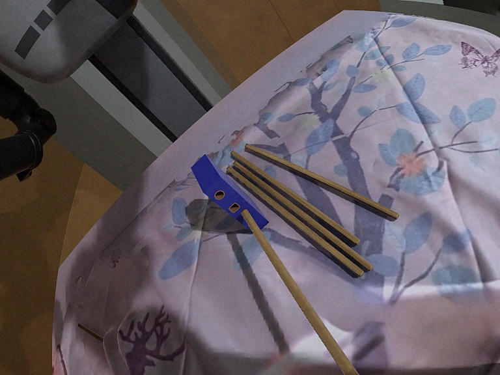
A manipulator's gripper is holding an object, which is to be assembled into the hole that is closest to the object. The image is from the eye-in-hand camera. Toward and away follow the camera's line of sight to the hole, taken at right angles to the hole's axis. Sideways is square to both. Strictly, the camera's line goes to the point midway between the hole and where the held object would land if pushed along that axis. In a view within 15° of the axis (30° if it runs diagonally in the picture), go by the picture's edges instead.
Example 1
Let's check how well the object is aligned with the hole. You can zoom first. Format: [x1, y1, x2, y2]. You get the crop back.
[190, 170, 290, 270]
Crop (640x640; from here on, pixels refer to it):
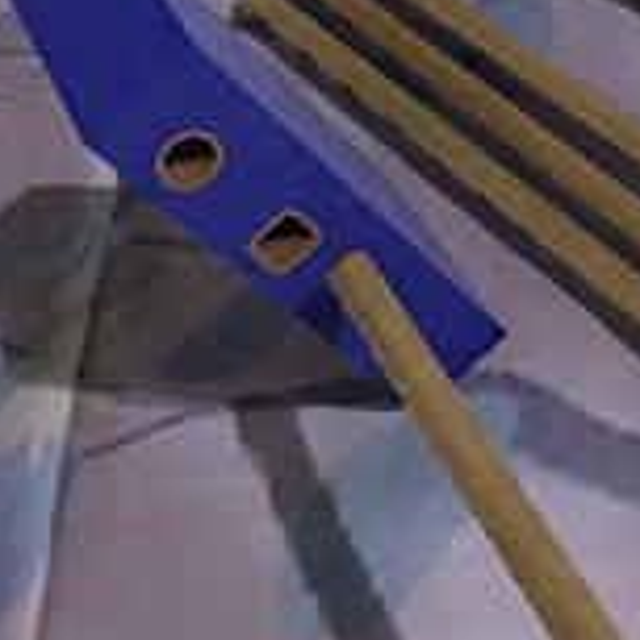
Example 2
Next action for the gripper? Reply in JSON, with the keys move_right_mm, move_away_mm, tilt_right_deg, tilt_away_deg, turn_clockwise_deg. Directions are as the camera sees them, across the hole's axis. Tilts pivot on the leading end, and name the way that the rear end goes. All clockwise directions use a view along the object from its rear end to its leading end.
{"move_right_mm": -4.9, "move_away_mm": -0.4, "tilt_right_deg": 1, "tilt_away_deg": 4, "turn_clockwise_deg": -8}
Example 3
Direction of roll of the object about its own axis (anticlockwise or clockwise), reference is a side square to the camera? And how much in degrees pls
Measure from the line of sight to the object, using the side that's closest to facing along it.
Hard to tell from this view: somewhere between 15 degrees clockwise and 15 degrees anticlockwise. I'd look again from closer, or from another side.
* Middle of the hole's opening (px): (285, 242)
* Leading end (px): (347, 266)
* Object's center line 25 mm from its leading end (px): (422, 383)
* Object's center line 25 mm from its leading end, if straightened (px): (432, 389)
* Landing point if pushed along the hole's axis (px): (317, 223)
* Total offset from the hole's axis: 5 mm
